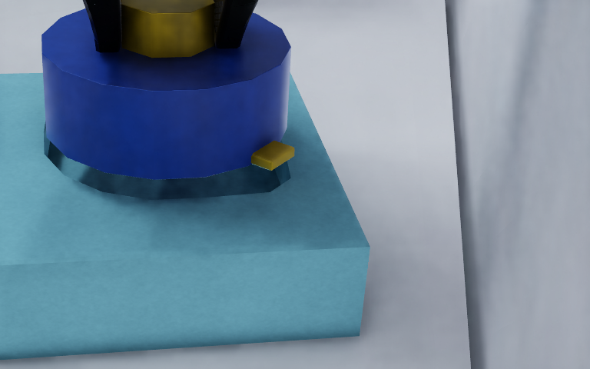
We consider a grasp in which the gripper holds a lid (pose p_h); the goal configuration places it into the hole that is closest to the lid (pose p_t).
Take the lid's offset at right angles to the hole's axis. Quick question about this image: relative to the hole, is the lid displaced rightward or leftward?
It's displaced rightward.

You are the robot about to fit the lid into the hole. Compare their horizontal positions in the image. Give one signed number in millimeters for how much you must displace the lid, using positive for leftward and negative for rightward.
+1 mm

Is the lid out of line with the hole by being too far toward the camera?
Yes
